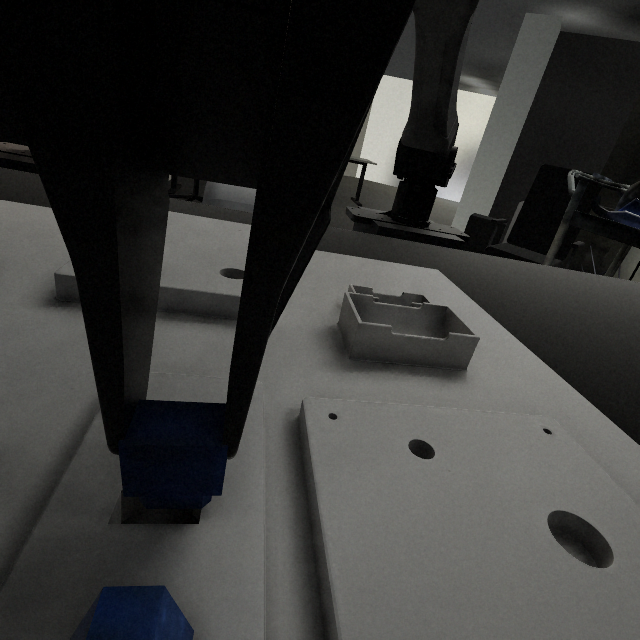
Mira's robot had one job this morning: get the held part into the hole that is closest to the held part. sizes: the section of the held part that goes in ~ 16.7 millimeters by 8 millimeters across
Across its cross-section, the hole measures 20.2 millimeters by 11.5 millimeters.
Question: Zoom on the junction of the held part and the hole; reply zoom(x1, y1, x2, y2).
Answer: zoom(70, 370, 260, 560)
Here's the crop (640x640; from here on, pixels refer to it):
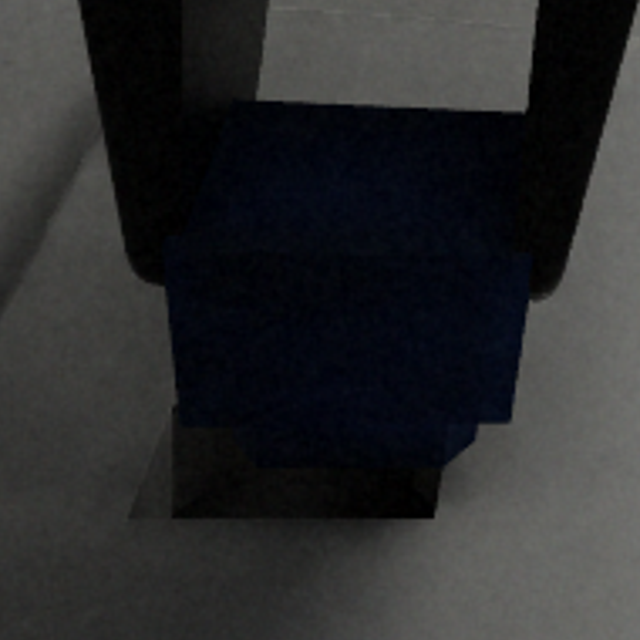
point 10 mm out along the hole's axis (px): (307, 349)
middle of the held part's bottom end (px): (361, 416)

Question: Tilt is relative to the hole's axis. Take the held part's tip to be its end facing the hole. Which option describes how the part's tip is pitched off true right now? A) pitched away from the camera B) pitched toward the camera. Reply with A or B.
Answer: A

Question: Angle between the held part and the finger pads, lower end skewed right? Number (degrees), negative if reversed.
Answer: -1
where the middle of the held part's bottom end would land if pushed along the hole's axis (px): (359, 447)
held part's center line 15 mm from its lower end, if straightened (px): (370, 265)
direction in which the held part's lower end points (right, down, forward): [-0.21, 0.82, 0.53]
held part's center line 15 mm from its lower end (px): (365, 285)
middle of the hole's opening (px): (303, 446)
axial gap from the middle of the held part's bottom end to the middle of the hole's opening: 3.3 mm
